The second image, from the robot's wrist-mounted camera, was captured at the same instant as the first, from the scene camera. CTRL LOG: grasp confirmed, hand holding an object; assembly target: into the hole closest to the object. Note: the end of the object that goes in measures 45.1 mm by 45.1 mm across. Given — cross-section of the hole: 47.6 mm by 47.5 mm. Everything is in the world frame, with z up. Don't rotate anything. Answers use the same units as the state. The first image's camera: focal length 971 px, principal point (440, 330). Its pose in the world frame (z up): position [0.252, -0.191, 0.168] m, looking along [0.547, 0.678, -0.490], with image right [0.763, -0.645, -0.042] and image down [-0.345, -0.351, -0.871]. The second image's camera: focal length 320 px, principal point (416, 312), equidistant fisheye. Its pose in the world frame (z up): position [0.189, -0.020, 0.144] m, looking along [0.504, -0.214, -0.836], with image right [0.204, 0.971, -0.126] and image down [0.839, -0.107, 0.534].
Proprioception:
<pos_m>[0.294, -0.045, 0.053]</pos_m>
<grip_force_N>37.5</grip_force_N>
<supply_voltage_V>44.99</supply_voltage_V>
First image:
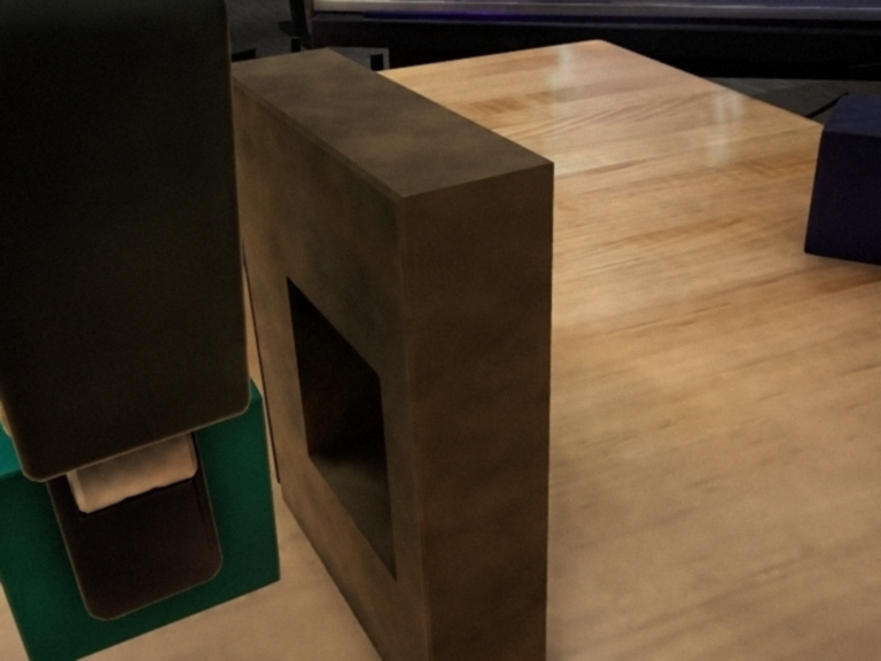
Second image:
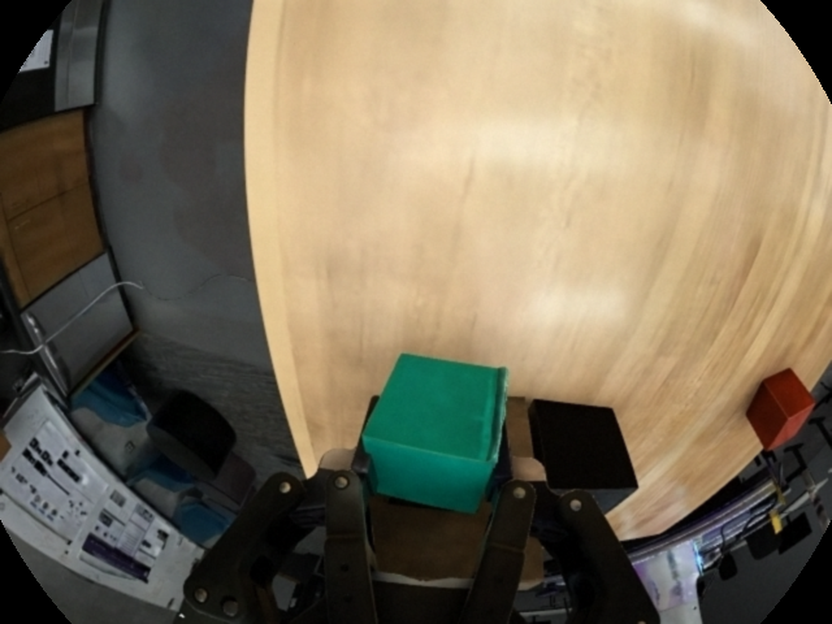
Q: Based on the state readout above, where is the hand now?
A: [0.294, -0.045, 0.053]
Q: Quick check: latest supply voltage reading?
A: 44.99 V
